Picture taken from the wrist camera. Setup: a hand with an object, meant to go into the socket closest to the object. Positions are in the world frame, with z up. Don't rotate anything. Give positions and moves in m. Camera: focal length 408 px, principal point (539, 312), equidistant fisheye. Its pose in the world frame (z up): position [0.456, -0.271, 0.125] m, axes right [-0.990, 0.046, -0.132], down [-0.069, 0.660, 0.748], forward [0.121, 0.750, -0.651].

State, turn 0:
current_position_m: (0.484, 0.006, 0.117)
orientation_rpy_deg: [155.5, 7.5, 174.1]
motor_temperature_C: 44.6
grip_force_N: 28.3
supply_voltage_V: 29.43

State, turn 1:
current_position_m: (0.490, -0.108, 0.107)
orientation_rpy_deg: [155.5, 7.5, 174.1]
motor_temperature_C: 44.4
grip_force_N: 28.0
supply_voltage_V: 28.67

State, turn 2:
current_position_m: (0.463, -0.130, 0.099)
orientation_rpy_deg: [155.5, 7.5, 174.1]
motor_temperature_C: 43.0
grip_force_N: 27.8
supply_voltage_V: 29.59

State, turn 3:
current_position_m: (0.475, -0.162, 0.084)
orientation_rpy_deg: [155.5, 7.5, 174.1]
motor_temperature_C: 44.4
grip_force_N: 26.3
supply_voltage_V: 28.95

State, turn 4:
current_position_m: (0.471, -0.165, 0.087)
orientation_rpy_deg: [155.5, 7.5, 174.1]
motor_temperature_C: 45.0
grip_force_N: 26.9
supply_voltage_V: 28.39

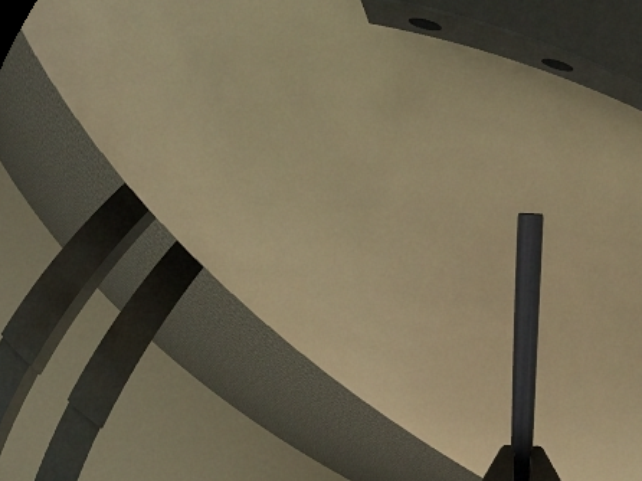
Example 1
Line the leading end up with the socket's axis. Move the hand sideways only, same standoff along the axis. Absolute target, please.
(0.475, -0.166, 0.087)
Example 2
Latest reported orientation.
[155.5, 7.5, 174.1]
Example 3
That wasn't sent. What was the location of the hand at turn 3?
(0.475, -0.162, 0.084)
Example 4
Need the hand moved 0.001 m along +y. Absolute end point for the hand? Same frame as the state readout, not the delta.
(0.471, -0.164, 0.087)
